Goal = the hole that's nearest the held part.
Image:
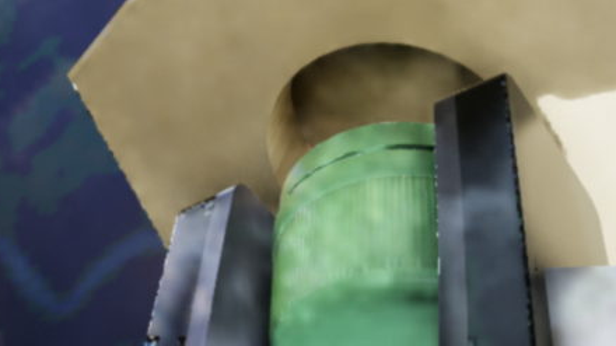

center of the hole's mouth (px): (393, 157)
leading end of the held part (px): (399, 205)
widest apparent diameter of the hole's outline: 260 px
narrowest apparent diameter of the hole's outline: 210 px
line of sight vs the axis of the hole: 36°
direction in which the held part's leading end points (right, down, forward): [-0.02, -0.68, 0.73]
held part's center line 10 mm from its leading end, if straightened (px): (383, 267)
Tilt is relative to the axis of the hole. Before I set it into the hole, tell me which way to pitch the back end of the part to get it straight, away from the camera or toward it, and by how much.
Toward the camera by 9°
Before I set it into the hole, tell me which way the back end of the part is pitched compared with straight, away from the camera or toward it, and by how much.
Away from the camera by 9°
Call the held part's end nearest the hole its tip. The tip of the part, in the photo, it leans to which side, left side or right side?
left
